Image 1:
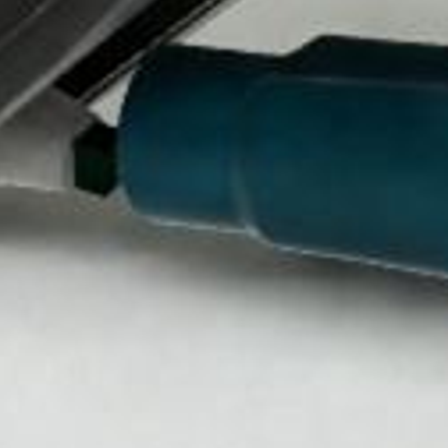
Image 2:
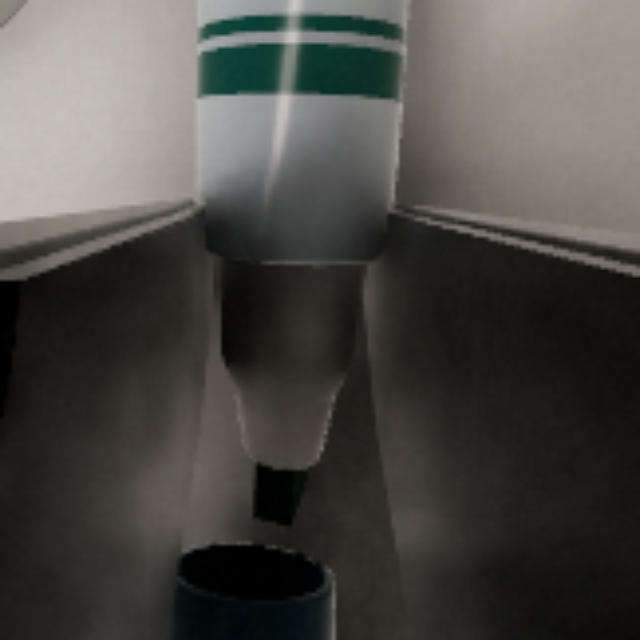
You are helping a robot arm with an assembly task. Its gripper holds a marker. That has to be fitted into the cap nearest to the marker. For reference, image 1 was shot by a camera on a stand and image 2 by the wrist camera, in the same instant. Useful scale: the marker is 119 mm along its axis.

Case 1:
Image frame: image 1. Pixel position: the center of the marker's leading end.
(139, 165)
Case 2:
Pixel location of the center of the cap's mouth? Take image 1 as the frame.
(162, 132)
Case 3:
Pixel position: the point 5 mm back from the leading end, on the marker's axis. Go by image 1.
(86, 146)
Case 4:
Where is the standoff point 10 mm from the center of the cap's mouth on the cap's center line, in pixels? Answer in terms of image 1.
(54, 119)
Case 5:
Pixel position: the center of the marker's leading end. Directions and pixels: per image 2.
(277, 514)
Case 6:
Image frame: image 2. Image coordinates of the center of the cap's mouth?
(249, 569)
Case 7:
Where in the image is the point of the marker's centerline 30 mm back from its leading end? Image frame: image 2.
(291, 172)
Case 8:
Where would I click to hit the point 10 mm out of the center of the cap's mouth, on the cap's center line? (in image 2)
(254, 445)
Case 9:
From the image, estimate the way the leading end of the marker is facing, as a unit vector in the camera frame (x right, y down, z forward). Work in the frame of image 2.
[-0.03, 1.00, 0.09]
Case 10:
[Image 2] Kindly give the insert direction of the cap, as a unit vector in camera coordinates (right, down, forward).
[-0.05, 0.99, -0.11]
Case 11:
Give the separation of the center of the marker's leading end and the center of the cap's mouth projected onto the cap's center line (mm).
3.6 mm
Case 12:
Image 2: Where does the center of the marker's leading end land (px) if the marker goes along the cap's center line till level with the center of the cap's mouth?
(275, 557)
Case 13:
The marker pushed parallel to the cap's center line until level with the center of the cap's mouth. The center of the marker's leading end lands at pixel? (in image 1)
(178, 170)
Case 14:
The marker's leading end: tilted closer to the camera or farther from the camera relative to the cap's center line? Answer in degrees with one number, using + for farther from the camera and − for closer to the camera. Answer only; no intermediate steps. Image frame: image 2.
11.5
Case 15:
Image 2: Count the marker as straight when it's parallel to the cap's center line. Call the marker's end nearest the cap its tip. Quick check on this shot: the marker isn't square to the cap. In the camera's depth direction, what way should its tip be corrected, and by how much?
Toward the camera, 11.5°
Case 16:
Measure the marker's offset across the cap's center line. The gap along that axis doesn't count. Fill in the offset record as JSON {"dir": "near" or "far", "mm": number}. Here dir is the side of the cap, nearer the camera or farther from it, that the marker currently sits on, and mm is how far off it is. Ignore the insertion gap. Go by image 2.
{"dir": "far", "mm": 3.5}
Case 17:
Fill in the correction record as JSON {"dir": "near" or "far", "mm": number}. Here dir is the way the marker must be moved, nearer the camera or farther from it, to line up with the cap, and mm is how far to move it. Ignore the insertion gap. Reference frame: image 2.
{"dir": "near", "mm": 3.5}
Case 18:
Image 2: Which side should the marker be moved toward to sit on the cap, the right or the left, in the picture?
left
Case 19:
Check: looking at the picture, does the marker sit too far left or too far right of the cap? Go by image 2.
Too far right
